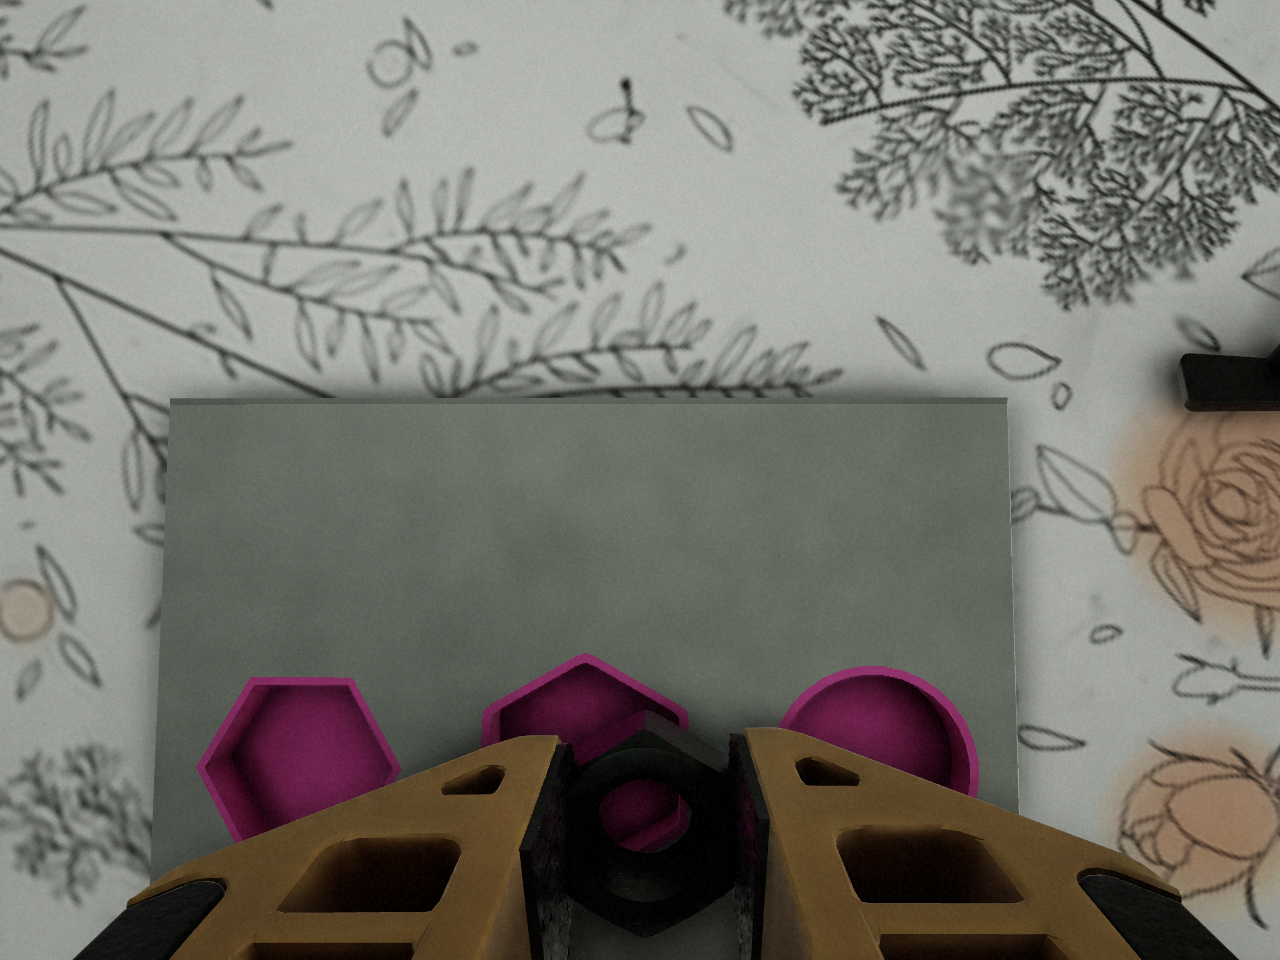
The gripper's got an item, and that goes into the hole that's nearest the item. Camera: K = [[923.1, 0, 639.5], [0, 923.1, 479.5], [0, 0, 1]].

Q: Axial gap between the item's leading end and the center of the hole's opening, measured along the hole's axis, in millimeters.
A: Can't tell exactly from nearly end-on: probably 0 to 8 mm. A side view would settle it.
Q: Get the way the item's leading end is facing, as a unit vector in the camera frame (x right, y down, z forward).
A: [0.02, 0.03, 1.00]
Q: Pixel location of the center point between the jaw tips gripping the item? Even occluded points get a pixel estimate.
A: (645,767)
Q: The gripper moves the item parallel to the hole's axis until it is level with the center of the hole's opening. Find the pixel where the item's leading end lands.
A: (646,793)
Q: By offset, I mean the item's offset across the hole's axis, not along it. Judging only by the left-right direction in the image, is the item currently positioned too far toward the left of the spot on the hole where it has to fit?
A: No
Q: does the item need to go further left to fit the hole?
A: yes
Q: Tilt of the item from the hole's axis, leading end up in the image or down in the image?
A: up
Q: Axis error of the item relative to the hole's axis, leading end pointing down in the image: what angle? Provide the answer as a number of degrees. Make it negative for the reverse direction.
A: -3
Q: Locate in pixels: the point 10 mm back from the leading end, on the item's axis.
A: (644,834)
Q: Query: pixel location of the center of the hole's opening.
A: (584,769)
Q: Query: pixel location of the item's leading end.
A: (645,801)
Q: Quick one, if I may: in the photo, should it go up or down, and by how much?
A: Up, 2.5 mm
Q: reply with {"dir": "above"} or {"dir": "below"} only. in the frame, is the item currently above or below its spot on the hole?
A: {"dir": "below"}
